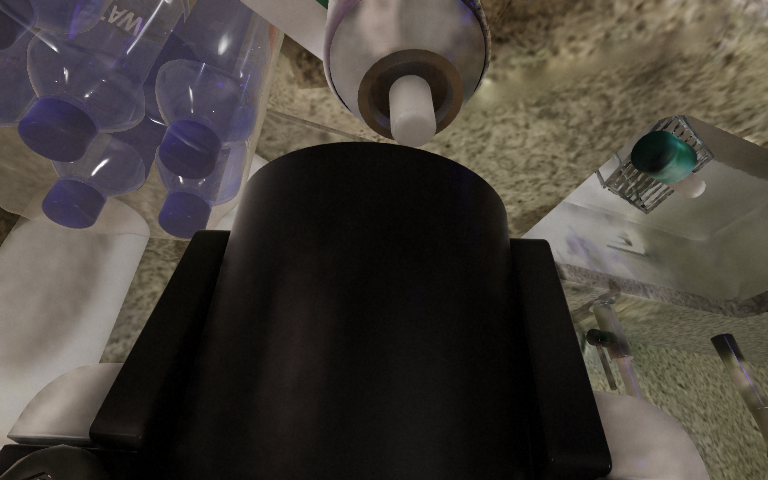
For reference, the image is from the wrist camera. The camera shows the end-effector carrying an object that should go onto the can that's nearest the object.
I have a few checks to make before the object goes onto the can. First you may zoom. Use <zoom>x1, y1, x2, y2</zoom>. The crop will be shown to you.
<zoom>130, 30, 580, 480</zoom>
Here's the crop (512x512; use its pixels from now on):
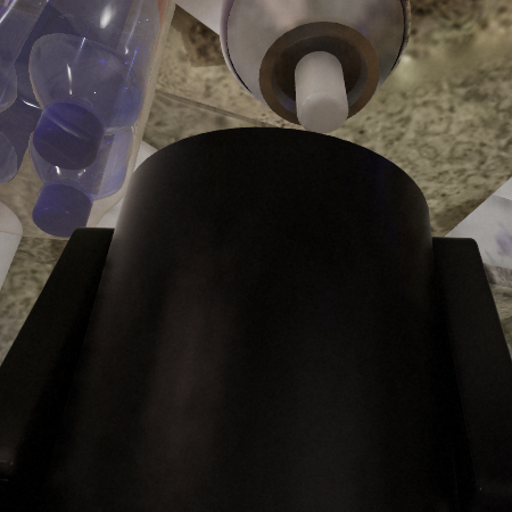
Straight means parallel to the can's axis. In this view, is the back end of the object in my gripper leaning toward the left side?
Yes
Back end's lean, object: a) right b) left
b
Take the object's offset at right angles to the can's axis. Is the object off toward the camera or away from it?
toward
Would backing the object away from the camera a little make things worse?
No
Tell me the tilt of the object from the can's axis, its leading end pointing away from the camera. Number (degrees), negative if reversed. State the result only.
-7
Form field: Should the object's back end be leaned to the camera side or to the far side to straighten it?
The back end should be leaned 7° to the camera side.
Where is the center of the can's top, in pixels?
[322, 116]
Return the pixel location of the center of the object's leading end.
[276, 228]
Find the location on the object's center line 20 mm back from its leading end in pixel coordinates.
[267, 339]
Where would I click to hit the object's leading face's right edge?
[426, 231]
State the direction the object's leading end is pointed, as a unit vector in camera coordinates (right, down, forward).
[0.06, -0.87, 0.48]
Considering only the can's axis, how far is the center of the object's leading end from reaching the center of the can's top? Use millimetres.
36.1 mm
